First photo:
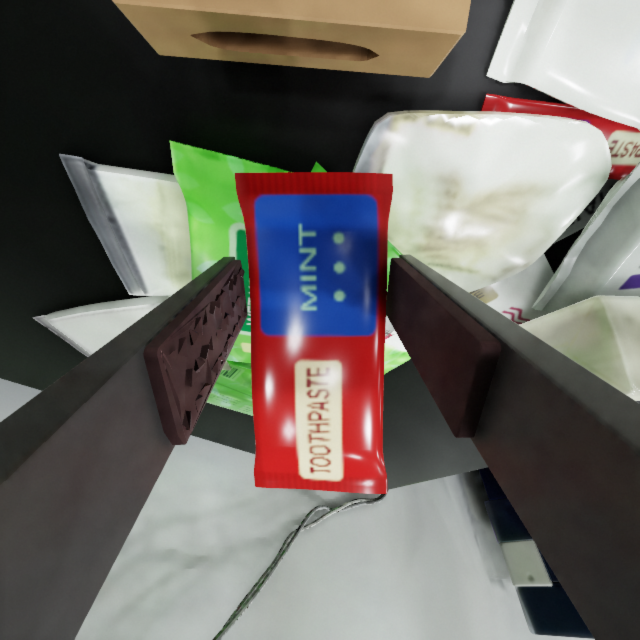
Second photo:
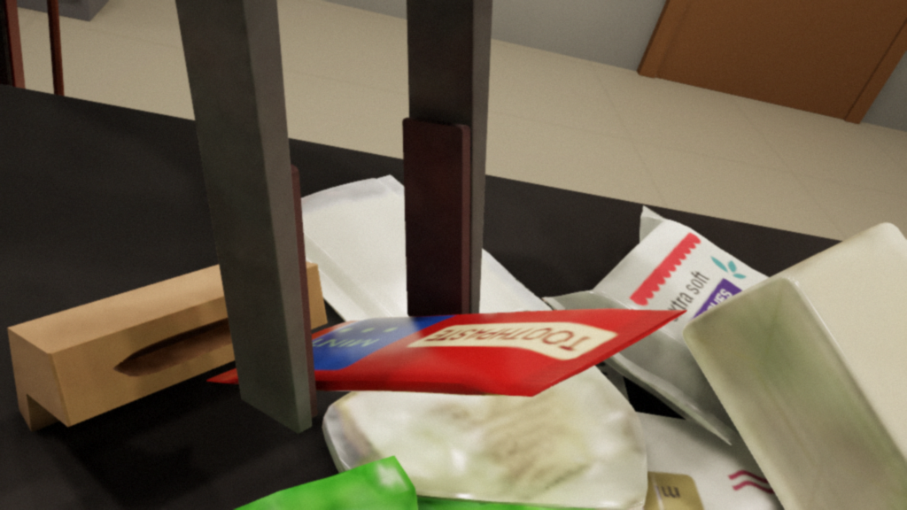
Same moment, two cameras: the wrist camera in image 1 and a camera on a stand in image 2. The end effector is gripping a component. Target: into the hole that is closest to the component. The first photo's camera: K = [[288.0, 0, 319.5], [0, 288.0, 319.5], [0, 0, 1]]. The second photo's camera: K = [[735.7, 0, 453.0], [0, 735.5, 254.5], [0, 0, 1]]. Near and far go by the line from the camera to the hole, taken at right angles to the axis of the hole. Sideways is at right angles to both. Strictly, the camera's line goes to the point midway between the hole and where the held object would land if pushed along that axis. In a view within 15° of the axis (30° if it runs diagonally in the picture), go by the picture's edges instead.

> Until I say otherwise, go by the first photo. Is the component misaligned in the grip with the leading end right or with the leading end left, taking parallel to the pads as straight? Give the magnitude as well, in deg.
0.8 deg left

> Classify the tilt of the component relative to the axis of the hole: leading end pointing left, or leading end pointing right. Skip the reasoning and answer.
Left

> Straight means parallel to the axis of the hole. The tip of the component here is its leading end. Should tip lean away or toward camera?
toward

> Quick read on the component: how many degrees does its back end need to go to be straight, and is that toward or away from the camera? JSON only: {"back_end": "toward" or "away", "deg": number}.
{"back_end": "away", "deg": 11.2}

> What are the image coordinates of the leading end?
[314, 172]

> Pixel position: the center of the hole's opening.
[287, 46]

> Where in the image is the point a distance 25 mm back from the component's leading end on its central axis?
[317, 256]

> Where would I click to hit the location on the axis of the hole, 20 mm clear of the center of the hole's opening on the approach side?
[285, 130]

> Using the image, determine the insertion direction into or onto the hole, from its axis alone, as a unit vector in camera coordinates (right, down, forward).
[0.06, -0.95, -0.29]

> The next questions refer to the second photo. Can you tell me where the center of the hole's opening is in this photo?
[201, 340]

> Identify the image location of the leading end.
[284, 348]

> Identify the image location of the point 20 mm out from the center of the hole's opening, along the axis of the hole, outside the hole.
[235, 354]

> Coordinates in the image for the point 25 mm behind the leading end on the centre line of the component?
[340, 347]

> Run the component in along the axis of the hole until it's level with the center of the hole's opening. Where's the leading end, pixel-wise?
[228, 328]

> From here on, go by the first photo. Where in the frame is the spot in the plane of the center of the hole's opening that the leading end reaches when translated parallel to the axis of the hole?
[320, 47]
